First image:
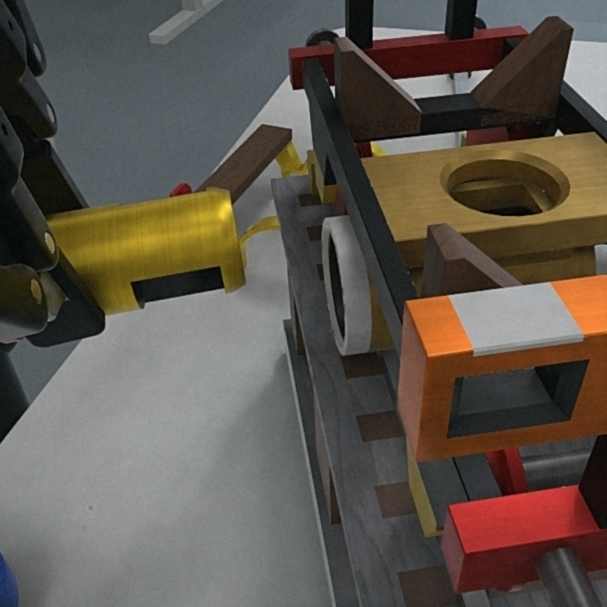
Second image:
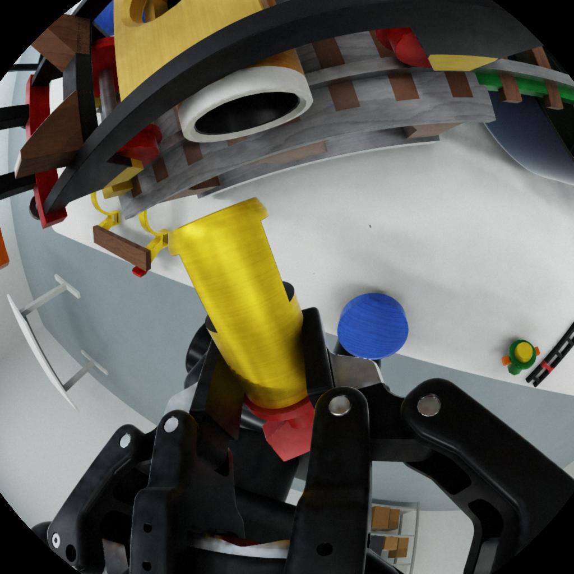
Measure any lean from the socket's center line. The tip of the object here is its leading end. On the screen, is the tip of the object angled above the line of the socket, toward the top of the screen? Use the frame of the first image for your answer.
Yes
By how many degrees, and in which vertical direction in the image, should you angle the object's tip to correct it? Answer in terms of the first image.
2° down
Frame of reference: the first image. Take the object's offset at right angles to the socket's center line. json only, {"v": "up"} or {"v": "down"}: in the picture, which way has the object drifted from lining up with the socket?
{"v": "up"}
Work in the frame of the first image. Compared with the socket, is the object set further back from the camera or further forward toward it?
Further back
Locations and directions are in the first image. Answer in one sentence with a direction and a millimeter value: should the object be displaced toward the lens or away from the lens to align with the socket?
It should be displaced 5.3 mm toward the lens.
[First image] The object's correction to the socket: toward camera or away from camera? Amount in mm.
Toward camera, 5.3 mm.
